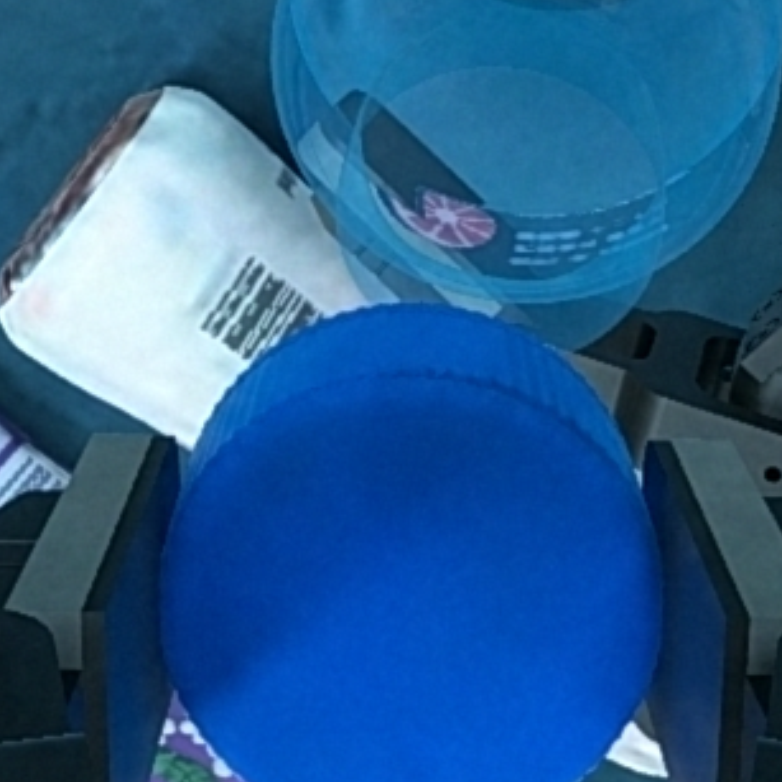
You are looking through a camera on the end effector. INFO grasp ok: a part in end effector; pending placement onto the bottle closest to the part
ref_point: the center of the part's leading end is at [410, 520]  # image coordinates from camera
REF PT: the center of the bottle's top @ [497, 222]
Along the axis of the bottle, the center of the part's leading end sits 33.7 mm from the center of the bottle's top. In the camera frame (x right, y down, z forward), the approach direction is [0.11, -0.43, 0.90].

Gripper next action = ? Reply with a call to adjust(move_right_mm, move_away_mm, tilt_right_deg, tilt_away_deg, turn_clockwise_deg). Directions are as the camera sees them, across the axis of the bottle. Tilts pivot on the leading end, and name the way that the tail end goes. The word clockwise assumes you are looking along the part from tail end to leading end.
adjust(3.3, -14.4, -5, 13, 0)
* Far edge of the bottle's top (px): [471, 364]
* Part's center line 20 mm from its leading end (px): [411, 618]
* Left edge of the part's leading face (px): [183, 486]
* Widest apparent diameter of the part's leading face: 457 px
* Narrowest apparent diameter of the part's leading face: 427 px
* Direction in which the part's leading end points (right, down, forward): [0.00, -0.22, 0.98]
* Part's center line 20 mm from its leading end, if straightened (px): [382, 665]
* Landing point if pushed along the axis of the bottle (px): [444, 338]
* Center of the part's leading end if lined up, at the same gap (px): [471, 389]
